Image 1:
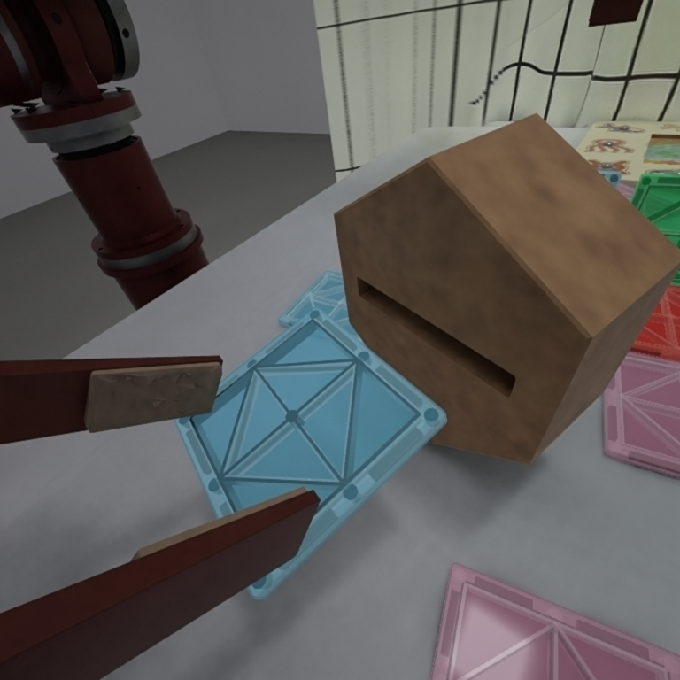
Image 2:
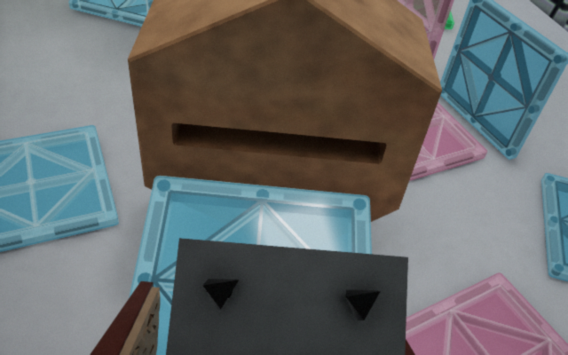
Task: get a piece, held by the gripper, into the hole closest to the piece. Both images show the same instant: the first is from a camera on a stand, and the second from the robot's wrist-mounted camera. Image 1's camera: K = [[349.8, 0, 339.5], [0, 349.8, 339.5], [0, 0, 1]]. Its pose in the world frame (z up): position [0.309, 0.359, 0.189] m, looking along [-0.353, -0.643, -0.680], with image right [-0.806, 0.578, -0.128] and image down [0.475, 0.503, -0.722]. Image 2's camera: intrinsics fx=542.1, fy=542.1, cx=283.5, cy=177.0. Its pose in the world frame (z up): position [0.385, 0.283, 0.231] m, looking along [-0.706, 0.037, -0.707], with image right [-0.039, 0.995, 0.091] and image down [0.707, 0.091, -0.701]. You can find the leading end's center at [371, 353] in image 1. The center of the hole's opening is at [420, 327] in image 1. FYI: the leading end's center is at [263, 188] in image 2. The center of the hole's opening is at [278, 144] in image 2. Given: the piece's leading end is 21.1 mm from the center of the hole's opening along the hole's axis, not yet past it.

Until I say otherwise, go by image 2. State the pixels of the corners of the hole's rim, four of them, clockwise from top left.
[171, 122], [387, 142], [380, 164], [172, 145]

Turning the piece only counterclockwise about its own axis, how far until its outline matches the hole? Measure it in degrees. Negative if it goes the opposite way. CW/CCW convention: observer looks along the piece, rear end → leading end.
1

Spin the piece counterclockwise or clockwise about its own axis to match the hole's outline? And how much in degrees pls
1 degree counterclockwise

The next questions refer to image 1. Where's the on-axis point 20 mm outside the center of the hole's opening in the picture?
[381, 352]

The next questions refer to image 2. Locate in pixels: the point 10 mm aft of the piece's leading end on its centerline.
[260, 214]

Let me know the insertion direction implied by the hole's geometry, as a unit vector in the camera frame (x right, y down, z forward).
[0.04, -0.71, 0.71]

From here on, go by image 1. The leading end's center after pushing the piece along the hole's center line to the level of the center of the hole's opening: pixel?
[412, 327]

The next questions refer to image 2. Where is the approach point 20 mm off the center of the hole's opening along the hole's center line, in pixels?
[276, 182]

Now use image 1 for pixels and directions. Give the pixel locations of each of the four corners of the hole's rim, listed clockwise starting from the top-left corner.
[356, 275], [516, 376], [509, 399], [359, 295]

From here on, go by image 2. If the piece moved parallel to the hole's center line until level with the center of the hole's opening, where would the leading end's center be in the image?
[266, 148]

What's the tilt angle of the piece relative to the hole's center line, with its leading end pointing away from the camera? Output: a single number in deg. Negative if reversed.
-13

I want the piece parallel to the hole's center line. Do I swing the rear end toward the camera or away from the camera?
Toward

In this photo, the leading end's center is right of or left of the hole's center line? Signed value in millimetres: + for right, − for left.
-4.4

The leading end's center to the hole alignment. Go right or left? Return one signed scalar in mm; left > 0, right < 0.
-4.4

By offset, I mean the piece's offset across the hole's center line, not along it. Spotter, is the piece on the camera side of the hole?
No

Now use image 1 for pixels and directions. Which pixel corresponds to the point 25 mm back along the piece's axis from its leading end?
[321, 396]

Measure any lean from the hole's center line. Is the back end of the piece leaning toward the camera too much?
No

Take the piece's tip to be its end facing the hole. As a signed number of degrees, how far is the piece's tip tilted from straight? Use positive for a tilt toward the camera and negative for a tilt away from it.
+10°
